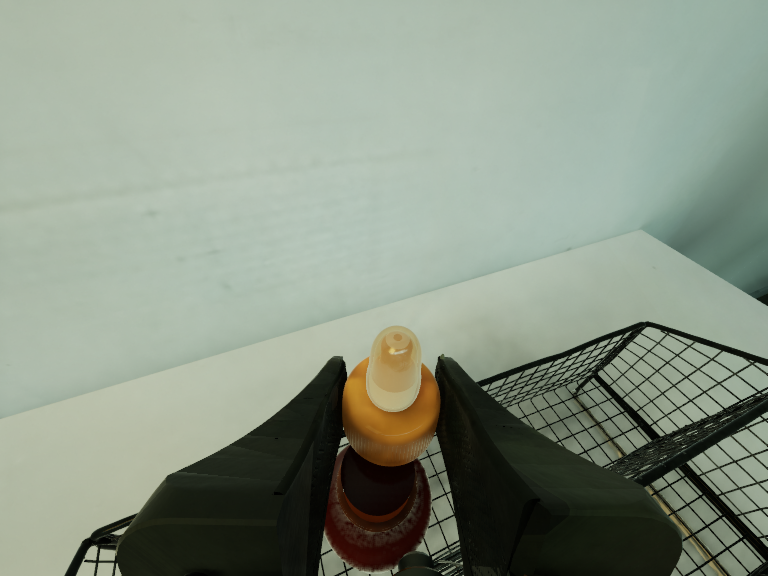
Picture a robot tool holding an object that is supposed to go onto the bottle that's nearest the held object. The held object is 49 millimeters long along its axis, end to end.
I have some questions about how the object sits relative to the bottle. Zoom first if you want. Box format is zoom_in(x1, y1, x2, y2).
zoom_in(300, 260, 570, 530)
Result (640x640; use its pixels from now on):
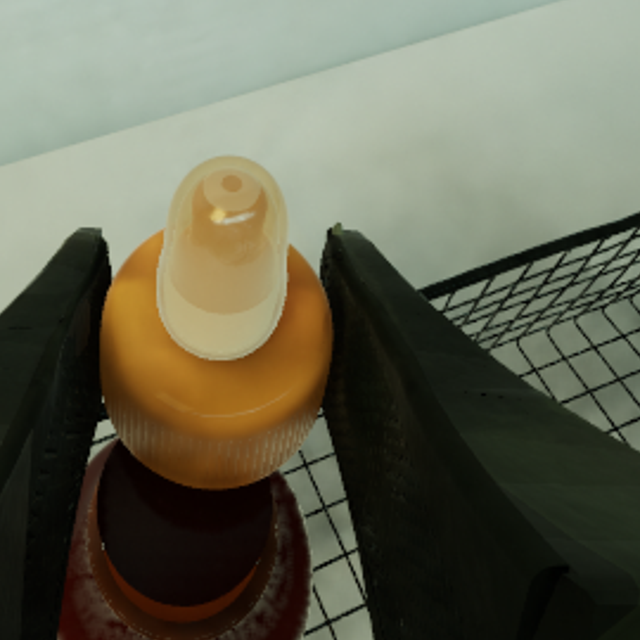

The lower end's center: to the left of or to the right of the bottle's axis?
Right

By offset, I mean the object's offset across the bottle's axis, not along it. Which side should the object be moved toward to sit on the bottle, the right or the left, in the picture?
left

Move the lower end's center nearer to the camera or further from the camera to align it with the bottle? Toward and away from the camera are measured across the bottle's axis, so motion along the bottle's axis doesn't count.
Nearer

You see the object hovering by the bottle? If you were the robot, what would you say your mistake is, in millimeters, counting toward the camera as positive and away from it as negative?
-15.7 mm

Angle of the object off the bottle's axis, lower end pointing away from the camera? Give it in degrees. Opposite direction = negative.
-1.1
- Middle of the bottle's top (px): (184, 497)

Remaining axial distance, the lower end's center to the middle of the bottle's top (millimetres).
Unclear when looking along the axis: about 3 to 16 mm. A look from the side would help.
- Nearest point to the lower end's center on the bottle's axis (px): (184, 484)
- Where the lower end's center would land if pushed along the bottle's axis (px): (210, 383)
